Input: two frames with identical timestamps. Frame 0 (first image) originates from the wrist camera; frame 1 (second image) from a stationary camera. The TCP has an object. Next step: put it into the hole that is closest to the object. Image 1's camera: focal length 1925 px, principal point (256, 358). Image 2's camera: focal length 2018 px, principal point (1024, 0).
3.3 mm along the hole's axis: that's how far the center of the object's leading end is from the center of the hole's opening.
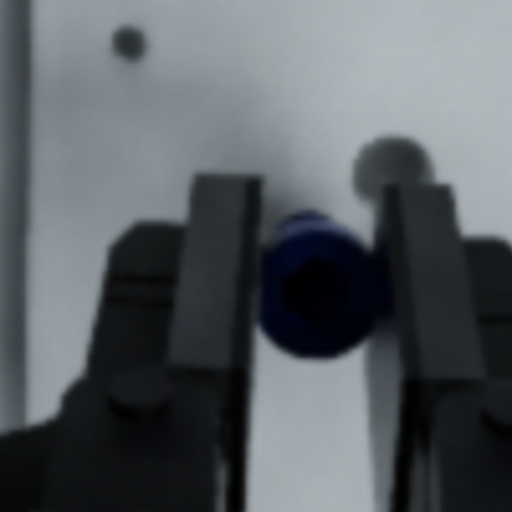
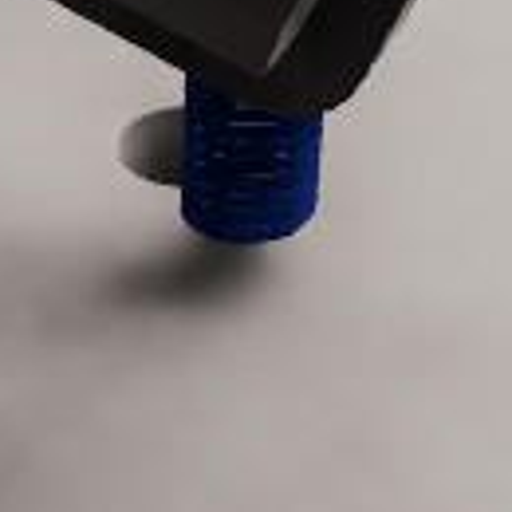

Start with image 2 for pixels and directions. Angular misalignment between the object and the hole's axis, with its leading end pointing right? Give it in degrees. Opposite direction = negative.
1

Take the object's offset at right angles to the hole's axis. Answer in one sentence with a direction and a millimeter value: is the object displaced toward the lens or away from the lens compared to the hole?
It is displaced 11.0 mm toward the lens.

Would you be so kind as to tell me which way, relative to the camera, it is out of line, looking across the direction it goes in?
Toward the camera
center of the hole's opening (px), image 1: (392, 176)
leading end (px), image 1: (308, 248)
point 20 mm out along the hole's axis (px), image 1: (409, 206)
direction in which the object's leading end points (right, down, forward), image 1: [0.00, -0.22, 0.98]
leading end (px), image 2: (249, 209)
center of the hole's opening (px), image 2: (189, 145)
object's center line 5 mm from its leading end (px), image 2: (252, 145)
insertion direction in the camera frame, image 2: [-0.25, 0.84, 0.48]
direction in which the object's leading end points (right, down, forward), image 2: [-0.23, 0.84, 0.49]
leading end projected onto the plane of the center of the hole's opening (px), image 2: (245, 250)
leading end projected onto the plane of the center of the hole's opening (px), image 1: (307, 242)

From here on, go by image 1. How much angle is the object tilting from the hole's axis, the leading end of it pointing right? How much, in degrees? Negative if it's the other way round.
1
